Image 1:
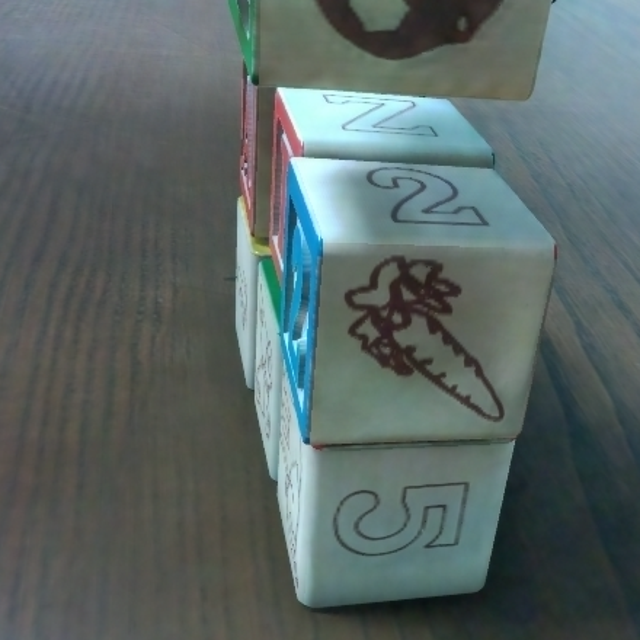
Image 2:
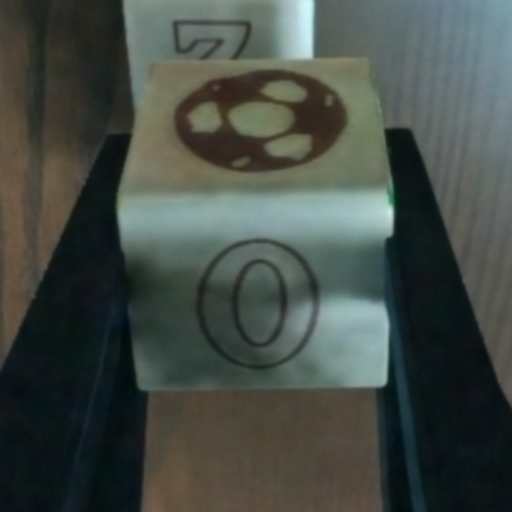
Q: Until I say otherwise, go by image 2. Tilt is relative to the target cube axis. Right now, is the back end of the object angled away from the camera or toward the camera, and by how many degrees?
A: Toward the camera, 5 degrees
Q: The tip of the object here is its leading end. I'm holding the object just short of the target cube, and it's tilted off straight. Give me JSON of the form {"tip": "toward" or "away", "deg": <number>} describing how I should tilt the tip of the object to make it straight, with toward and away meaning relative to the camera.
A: {"tip": "toward", "deg": 5}
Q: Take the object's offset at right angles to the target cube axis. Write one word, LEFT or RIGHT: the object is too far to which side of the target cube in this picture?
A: RIGHT
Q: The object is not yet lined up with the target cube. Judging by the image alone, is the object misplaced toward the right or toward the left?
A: Toward the right
